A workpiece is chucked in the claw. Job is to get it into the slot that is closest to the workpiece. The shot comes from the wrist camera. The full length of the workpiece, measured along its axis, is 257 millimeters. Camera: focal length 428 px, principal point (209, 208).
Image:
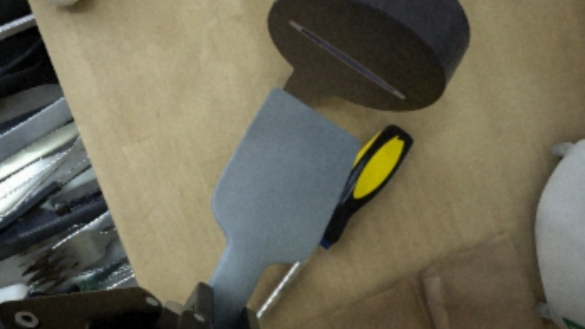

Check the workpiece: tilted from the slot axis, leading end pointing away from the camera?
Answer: yes
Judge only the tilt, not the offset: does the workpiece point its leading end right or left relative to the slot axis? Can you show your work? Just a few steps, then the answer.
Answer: Leading end at (319, 113)
50 mm back along its center line: (276, 198)
If it were straight, that would be at (270, 199)
The difference has a component of 4.8 px right
At about 2.07 px/mm, that's 4.8 / 2.07 = 2.3 mm
Its rear end leans asin(2.3 / 50) = 3° that way, so its leading end points left
Final answer: left
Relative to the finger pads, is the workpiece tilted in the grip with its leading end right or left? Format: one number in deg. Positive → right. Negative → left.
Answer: 0
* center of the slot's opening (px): (348, 60)
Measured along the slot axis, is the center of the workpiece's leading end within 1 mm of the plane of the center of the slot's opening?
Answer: no
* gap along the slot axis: 30.9 mm
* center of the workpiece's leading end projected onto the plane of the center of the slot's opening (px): (349, 60)
